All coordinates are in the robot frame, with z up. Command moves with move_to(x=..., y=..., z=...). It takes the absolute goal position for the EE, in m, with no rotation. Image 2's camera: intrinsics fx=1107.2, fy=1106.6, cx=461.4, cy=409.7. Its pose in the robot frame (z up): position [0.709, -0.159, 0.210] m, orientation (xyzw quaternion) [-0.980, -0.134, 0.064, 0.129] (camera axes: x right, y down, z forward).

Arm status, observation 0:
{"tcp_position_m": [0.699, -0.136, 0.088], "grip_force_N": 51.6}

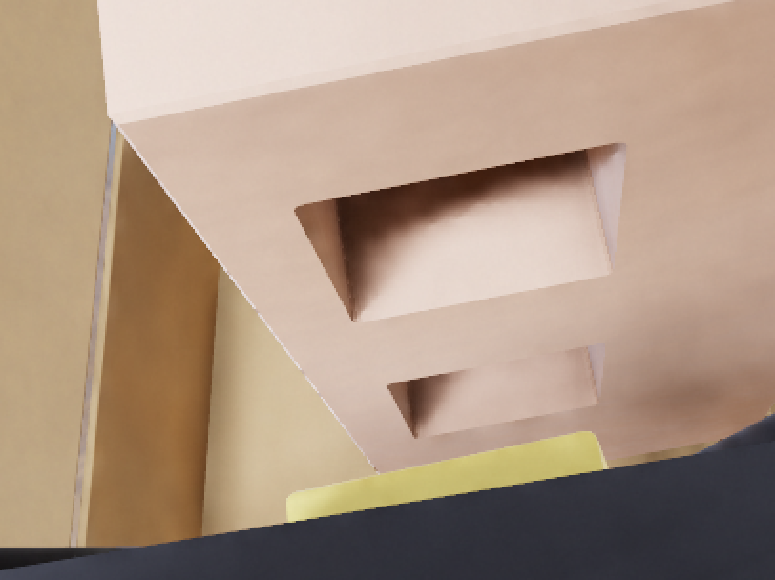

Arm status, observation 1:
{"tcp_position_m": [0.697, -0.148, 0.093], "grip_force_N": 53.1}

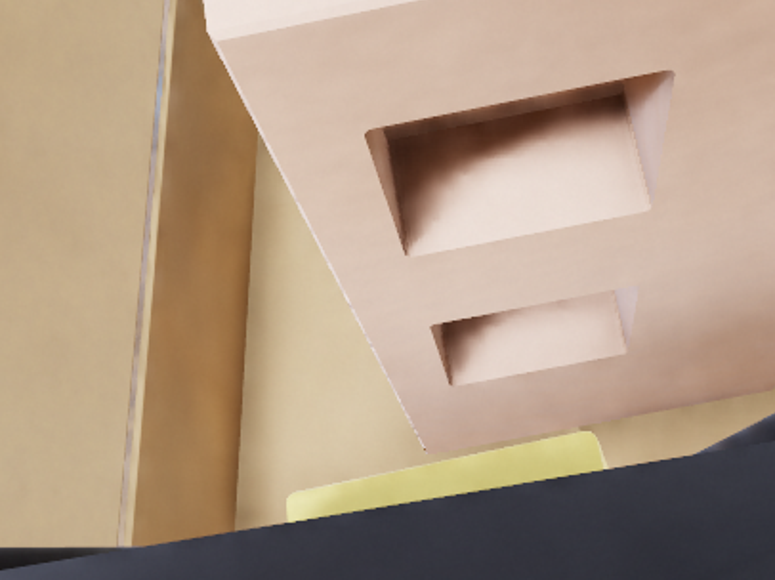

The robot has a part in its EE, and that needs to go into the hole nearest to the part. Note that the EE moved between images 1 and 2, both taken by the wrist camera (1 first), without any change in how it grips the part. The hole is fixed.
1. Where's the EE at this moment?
[0.697, -0.148, 0.093]
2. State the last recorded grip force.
53.1 N
